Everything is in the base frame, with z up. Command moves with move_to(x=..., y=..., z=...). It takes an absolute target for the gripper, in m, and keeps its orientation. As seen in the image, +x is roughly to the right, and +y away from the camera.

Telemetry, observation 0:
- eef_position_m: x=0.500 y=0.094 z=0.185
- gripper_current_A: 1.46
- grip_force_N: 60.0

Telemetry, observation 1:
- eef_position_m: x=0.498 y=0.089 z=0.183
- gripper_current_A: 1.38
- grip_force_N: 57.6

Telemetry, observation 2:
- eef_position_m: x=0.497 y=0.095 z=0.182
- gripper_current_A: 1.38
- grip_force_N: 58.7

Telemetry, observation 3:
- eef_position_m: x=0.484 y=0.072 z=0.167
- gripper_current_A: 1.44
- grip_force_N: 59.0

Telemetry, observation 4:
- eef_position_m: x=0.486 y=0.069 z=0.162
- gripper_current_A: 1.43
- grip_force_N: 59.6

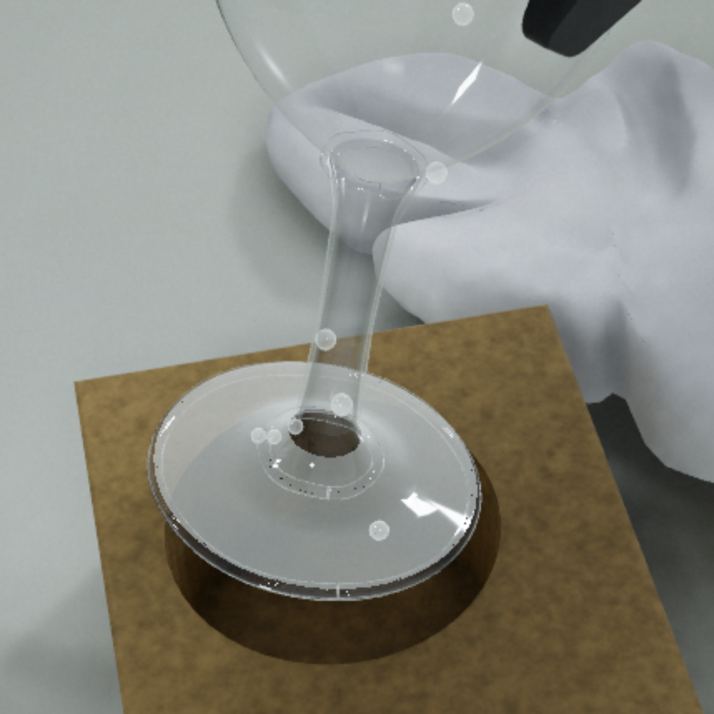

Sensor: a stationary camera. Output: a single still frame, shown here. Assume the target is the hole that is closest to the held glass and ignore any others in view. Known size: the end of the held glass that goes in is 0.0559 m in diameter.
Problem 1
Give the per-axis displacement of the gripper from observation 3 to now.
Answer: x=0.002 y=-0.003 z=-0.005
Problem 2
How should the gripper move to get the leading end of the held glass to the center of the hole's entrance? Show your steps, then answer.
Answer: Now at x=0.486 y=0.069 z=0.162
Move by x=0.003 y=-0.002 z=-0.009
x: 0.486 + 0.003 = 0.489
y: 0.069 - 0.002 = 0.067
z: 0.162 - 0.009 = 0.153
=> move_to(x=0.489, y=0.067, z=0.153)
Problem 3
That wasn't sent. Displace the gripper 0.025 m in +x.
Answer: move_to(x=0.511, y=0.069, z=0.162)
